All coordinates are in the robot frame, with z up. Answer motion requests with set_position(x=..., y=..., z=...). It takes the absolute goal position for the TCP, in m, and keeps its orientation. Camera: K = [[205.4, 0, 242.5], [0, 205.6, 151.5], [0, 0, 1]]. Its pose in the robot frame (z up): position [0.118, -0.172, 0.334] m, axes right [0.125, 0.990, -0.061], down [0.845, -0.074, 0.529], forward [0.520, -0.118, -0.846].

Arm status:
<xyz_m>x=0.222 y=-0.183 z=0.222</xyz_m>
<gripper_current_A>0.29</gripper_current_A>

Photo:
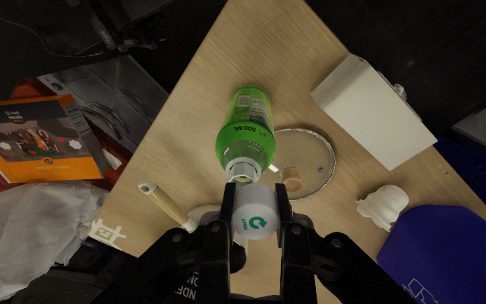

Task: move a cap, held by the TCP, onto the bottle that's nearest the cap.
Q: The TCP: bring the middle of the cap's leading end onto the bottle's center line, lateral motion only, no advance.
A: set_position(x=0.231, y=-0.195, z=0.222)
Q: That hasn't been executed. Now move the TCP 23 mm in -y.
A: set_position(x=0.222, y=-0.206, z=0.222)
